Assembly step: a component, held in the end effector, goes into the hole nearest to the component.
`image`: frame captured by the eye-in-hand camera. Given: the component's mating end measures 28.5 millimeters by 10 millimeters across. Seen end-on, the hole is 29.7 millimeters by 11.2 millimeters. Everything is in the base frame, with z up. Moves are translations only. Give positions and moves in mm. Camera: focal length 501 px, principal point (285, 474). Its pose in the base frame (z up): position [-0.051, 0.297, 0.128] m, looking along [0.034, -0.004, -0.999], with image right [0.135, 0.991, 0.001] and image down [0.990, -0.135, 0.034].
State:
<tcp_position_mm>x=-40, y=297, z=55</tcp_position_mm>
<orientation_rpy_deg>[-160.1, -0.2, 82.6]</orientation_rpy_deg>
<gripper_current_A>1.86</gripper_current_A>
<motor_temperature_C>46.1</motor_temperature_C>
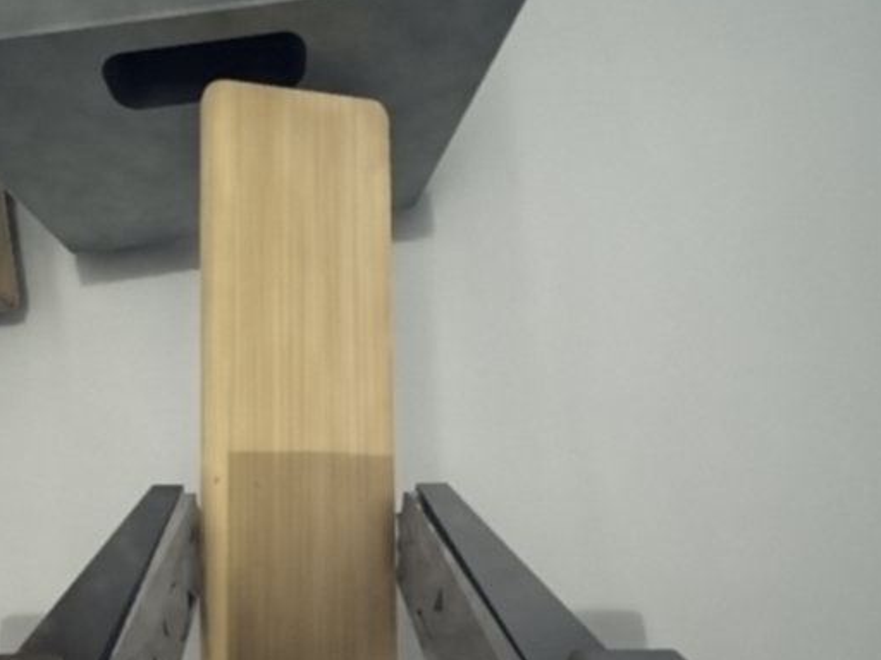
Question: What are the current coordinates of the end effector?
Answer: x=-40, y=297, z=55

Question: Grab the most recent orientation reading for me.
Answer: [-160.1, -0.2, 82.6]

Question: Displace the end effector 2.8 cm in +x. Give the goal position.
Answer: x=-12, y=297, z=55
